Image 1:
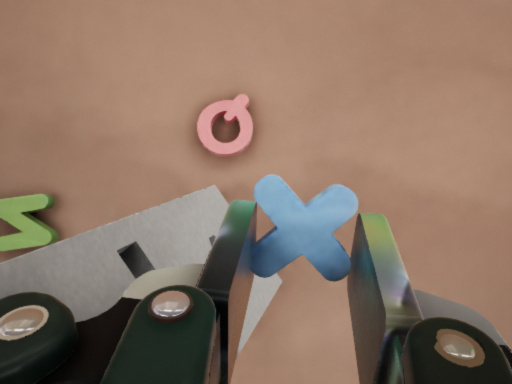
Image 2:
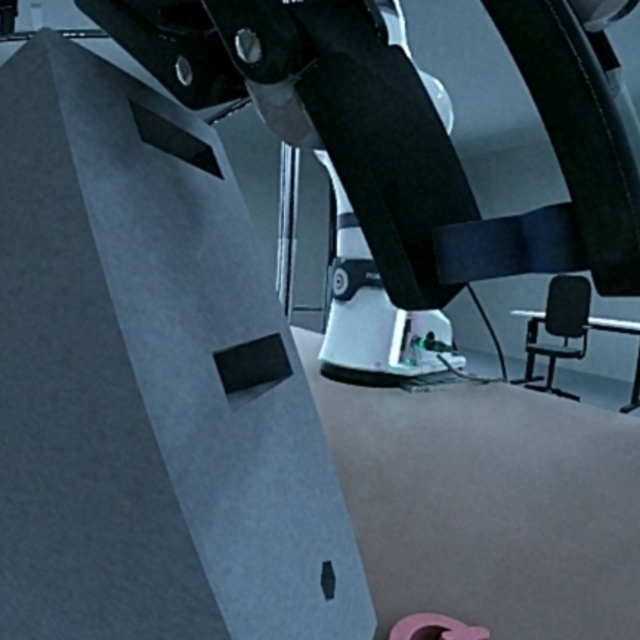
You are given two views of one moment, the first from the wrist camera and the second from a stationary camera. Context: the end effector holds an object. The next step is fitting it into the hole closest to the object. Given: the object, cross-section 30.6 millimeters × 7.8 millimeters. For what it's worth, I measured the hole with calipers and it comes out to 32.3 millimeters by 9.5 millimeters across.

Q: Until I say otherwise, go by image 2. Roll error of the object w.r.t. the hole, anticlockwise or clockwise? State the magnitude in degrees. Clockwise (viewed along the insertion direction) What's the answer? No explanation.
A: Anticlockwise, 4.1 deg
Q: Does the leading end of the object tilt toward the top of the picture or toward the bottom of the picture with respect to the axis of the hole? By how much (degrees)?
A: Up, 11.8 deg
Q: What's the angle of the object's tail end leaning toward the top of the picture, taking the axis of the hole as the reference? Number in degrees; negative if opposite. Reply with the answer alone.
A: -11.8
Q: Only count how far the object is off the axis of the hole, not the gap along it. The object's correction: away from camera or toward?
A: Away from the camera.
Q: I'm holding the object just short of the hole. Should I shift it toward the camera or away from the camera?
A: I should shift it away from the camera.
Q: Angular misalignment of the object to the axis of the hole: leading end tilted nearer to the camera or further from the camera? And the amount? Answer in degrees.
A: Nearer, 6.3 deg
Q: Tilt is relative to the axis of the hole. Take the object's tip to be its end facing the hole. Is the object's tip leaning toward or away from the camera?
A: It's leaning toward the camera.
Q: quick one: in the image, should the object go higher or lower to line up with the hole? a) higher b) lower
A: b
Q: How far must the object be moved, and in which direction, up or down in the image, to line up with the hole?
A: 7 mm down
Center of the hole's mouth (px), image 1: (156, 289)
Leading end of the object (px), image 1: (253, 267)
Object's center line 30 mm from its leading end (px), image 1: (345, 188)
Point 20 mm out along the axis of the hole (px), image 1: (204, 257)
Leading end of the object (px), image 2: (435, 256)
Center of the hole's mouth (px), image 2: (260, 365)
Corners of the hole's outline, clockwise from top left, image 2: (211, 352), (279, 332), (293, 374), (231, 413)
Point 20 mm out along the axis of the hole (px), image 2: (367, 330)
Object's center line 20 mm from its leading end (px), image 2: (560, 239)
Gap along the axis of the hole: 3.4 cm
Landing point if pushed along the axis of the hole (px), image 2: (227, 334)
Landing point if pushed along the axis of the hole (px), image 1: (161, 325)
